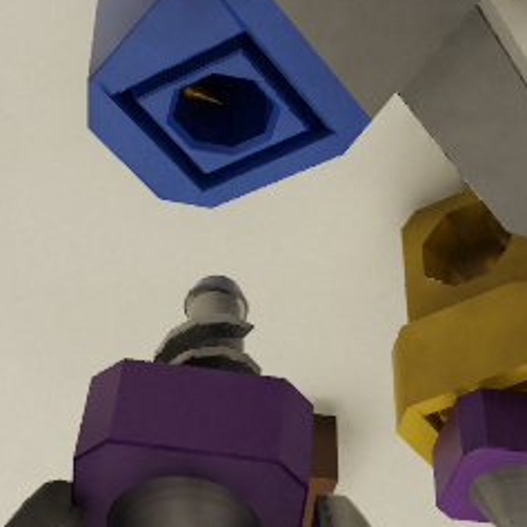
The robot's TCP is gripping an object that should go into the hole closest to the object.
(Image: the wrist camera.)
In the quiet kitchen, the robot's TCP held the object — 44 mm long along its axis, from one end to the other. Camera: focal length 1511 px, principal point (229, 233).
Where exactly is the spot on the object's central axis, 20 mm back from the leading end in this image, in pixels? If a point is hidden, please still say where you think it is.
(199, 421)

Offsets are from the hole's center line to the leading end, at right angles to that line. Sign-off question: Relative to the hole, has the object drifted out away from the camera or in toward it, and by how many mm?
In toward the camera, 3.1 mm

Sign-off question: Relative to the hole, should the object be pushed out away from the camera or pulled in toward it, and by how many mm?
Out away from the camera, 3.1 mm

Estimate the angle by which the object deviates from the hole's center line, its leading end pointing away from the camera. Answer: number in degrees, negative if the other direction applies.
11

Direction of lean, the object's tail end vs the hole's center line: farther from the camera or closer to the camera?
Closer

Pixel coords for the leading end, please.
(218, 292)

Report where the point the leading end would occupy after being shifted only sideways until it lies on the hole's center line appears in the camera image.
(216, 309)

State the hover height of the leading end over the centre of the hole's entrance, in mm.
30.8

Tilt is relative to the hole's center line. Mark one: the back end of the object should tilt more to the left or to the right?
right

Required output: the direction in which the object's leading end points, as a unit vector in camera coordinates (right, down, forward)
[0.08, -0.61, 0.79]

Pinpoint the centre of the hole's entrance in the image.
(223, 115)

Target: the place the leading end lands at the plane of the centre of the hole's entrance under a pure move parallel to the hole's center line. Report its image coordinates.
(224, 97)
